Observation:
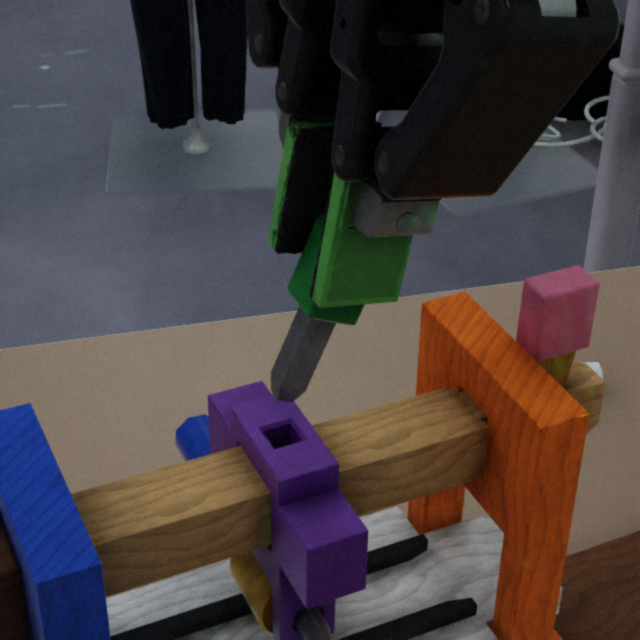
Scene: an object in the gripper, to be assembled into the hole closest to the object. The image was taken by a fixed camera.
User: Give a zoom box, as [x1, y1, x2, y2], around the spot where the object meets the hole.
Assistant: [180, 310, 390, 520]
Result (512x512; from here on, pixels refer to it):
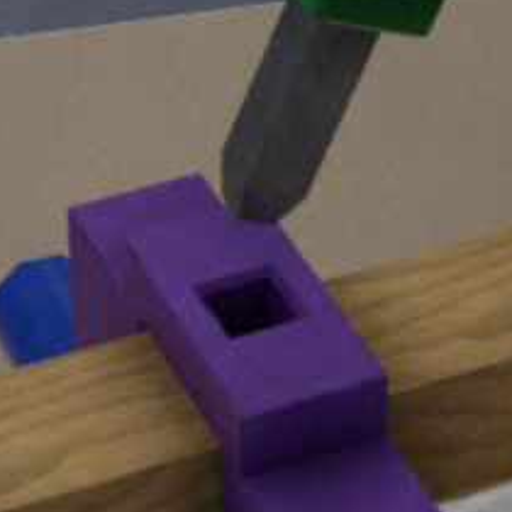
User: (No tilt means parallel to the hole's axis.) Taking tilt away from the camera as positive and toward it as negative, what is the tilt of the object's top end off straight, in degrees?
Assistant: +10.0°
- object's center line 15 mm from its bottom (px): (297, 99)
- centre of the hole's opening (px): (250, 301)
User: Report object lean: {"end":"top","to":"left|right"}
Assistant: {"end":"top","to":"right"}
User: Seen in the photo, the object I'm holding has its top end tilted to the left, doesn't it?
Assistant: No
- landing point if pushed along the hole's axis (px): (248, 301)
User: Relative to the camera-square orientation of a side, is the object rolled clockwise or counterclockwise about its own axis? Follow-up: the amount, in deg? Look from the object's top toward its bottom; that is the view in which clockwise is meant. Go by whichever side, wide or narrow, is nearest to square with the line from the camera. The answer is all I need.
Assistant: 33.4° counterclockwise
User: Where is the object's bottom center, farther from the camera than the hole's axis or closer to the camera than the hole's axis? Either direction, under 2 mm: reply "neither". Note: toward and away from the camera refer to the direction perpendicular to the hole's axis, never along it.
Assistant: neither
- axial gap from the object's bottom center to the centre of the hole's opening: 13 mm
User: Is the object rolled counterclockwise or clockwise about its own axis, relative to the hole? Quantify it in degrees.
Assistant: 3.1° clockwise
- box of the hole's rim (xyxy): [196, 267, 304, 336]
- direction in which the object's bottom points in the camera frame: [-0.38, 0.85, 0.37]
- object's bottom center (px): (247, 211)
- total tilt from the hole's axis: 23.9°
